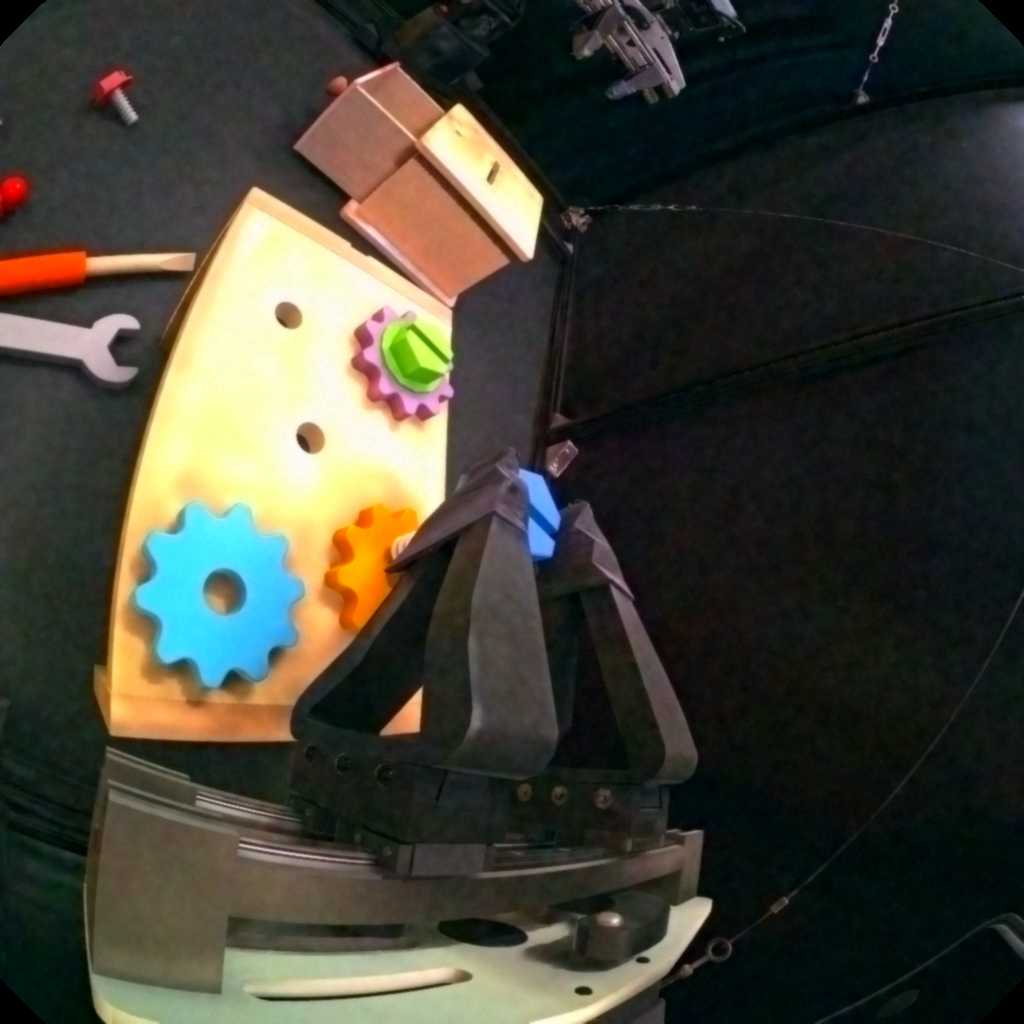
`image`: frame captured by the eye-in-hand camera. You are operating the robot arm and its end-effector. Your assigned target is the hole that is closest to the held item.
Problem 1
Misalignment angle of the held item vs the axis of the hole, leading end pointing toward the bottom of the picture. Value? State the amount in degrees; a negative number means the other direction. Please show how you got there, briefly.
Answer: Leading end at x=401, y=551
50 mm back along its center line: x=506, y=517
If it were straight, that would be at x=513, y=523
The difference has a component of 6.8 px toward the top of the picture
At about 3.52 px/mm, that's 6.8 / 3.52 = 1.9 mm
Its tail end leans asin(1.9 / 50) = 2° that way, so its leading end points toward the bottom of the picture
So: +2
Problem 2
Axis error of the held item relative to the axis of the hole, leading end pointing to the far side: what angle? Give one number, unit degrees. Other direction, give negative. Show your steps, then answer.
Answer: If it were straight, the held item would be seen about 41° from end-on
It's seen about 38° from end-on
Its tail end leans 41 - 38 = 3° to the near side, so its leading end points to the far side
So: +3
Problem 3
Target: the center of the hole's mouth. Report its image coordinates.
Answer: x=400, y=575
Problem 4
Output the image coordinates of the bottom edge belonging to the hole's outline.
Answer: x=405, y=594
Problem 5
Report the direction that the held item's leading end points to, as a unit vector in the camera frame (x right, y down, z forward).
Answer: [-0.75, 0.25, 0.61]
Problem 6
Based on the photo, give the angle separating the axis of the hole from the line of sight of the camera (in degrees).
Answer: 40°
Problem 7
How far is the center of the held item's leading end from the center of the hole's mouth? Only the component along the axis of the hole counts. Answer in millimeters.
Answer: 3.7 mm
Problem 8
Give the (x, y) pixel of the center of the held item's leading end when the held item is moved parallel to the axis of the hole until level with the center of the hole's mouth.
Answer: x=395, y=553
